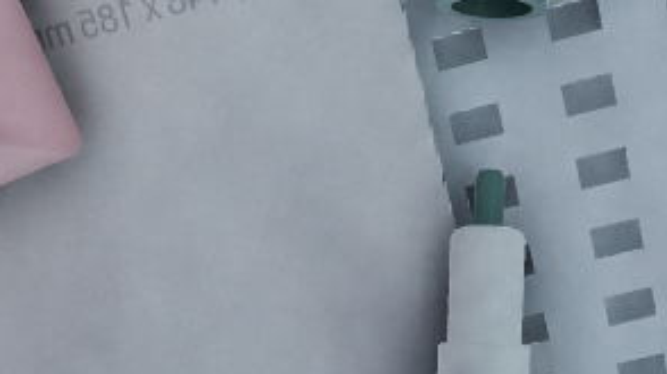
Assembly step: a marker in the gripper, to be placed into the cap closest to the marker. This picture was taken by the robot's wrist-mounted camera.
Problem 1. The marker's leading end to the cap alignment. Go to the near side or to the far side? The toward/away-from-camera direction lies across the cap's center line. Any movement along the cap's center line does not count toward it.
near side

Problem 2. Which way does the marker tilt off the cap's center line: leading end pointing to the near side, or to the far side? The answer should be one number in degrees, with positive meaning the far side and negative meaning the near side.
8

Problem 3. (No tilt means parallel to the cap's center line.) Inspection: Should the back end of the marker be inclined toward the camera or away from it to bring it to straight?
The back end should be inclined 8° away from the camera.

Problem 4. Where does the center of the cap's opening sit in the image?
(491, 8)

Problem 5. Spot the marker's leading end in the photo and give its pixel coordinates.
(490, 168)

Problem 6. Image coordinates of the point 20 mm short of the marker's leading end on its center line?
(485, 322)

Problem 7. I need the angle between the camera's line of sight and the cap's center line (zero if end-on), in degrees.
77 deg

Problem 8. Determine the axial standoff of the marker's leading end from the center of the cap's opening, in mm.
18.6 mm

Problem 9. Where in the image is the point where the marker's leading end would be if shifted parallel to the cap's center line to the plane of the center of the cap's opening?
(494, 14)

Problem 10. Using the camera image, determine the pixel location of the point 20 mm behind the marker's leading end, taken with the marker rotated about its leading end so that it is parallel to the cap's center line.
(485, 322)

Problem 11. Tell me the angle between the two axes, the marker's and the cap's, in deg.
8 deg
